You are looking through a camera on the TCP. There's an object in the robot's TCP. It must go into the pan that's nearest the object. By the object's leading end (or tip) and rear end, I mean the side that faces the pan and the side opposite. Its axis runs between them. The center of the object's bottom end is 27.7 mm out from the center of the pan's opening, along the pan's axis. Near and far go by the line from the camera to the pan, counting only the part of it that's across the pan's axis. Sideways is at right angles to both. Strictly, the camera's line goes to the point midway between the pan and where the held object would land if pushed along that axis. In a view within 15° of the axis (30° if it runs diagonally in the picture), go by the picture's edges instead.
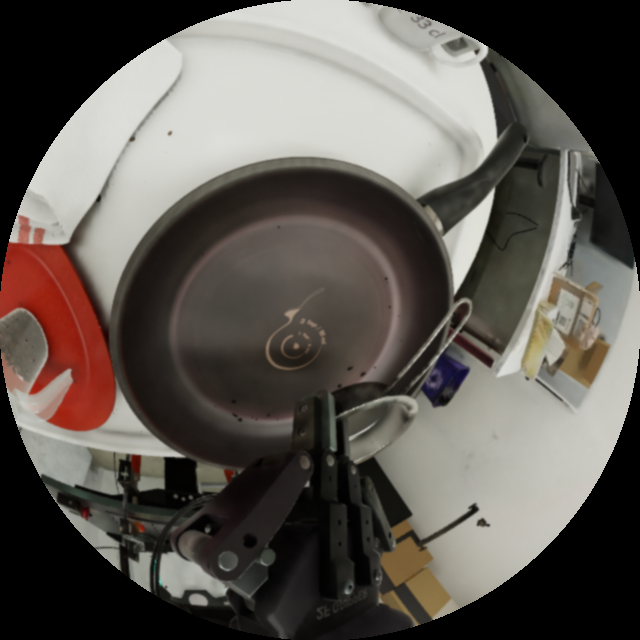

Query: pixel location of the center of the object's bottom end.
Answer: (345, 417)
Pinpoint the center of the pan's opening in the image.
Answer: (318, 382)
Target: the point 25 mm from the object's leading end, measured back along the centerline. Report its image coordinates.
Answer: (358, 442)
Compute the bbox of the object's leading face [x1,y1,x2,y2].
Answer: [295, 380, 390, 443]
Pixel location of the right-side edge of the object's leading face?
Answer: (390, 392)
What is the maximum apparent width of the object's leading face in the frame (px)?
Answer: 103 px
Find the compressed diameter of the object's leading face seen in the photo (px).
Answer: 50 px
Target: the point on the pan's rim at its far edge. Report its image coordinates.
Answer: (356, 443)
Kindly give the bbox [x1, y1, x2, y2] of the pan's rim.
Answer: [118, 169, 450, 470]
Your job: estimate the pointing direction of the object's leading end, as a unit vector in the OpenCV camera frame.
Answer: [-0.31, -0.50, 0.81]
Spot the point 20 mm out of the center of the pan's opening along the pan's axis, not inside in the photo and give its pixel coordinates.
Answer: (328, 399)
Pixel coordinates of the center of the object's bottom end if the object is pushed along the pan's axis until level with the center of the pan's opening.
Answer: (331, 393)
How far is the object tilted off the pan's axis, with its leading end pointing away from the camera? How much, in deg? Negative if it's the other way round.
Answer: -1
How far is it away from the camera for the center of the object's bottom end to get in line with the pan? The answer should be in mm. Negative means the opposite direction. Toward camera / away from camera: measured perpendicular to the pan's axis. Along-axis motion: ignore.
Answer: -22.2
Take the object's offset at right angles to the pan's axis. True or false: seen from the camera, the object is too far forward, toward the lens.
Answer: False
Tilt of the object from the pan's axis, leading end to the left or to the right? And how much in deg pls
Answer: Right, 4 degrees
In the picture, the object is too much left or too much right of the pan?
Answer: Too much right
